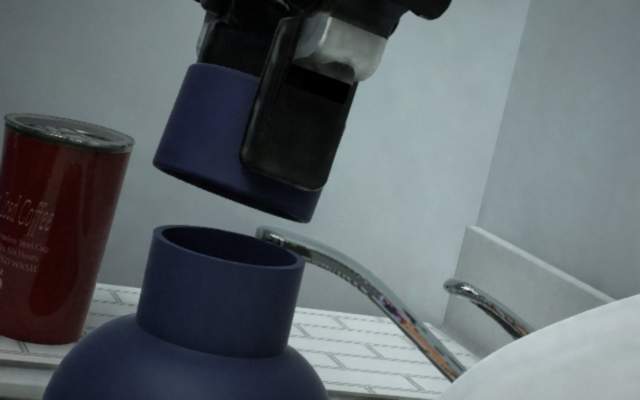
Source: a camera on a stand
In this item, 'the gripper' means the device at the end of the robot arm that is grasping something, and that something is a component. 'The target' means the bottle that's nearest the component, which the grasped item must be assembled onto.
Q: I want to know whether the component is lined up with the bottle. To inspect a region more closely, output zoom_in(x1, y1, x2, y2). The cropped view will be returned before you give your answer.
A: zoom_in(90, 100, 390, 400)
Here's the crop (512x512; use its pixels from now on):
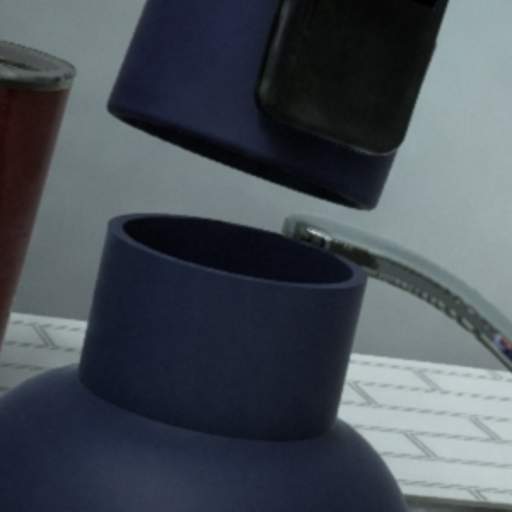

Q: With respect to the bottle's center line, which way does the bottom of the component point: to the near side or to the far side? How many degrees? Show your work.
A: If it were straight, the component would be seen about 81° from end-on
It's seen about 93° from end-on
Its upper end leans 93 - 81 = 12° to the far side, so its bottom points to the near side
Answer: 12° to the near side

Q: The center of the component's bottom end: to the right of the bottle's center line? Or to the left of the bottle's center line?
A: Left

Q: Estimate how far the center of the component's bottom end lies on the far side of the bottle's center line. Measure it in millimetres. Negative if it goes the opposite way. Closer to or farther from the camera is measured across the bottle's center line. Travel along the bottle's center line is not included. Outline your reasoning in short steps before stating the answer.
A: Bottom at (239, 162), bottle at (238, 249)
Gap along the axis ≈ 8.0 mm
Pushed straight on, it lands at (228, 214)
Its miss has a component of 32.0 px to the far side
Scale that way ≈ 1.34 px/mm
Offset = 32.0 / 1.34 = 23.9 mm
Answer: 23.9
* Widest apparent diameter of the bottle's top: 266 px
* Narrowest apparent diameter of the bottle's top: 53 px
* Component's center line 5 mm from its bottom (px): (251, 130)
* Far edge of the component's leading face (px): (234, 169)
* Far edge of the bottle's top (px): (243, 224)
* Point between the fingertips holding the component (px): (253, 130)
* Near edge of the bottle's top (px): (233, 277)
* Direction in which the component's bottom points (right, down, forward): [-0.35, 0.93, -0.08]
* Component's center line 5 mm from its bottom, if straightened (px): (246, 129)
